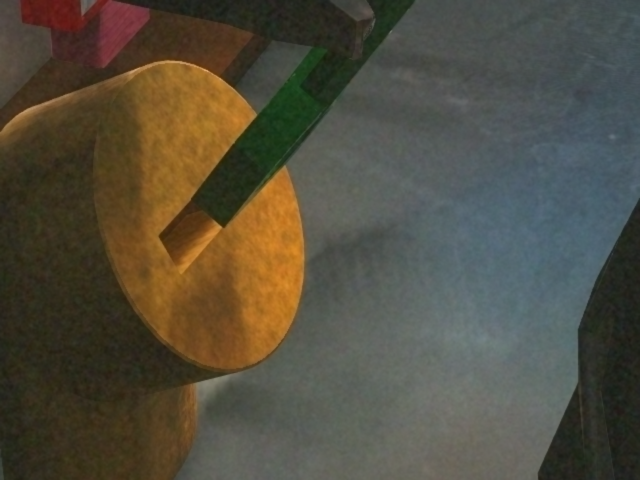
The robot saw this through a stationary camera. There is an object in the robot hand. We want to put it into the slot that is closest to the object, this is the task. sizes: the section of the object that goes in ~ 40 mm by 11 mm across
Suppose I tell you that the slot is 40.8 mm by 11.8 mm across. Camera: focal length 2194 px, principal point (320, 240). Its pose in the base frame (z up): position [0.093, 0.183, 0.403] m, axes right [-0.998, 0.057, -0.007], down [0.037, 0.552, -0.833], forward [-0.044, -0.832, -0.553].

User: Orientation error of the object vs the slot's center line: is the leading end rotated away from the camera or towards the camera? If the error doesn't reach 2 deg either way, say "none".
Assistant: away
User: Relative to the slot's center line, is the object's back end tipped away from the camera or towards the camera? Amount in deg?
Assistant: 12.5 deg towards
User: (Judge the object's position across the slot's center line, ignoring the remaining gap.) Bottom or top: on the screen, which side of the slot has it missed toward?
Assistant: top
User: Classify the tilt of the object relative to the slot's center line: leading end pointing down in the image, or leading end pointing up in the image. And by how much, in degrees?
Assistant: 23.9 deg down
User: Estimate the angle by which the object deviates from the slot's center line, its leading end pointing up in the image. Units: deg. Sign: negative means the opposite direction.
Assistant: -23.9
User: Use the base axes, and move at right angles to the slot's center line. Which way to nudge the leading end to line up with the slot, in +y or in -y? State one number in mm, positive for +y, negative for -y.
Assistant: 3.6
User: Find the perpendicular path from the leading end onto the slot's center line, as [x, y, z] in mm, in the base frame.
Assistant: [-0.8, 3.6, -4.1]
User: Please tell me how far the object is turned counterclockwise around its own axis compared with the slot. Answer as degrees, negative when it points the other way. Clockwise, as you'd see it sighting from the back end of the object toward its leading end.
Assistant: -1.1
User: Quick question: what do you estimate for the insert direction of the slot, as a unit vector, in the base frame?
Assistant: [0.77, -0.40, -0.50]
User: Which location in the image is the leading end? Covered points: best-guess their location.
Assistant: (238, 182)
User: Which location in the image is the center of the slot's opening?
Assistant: (206, 214)
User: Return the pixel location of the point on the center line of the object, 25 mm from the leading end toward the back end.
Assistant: (283, 125)
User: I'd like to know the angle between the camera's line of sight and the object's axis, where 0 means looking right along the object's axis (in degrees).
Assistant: 46.2
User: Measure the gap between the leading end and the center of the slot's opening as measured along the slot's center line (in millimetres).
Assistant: 12.3
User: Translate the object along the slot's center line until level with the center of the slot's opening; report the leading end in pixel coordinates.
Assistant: (202, 194)
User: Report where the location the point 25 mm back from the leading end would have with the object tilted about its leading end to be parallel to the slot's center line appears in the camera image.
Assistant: (315, 158)
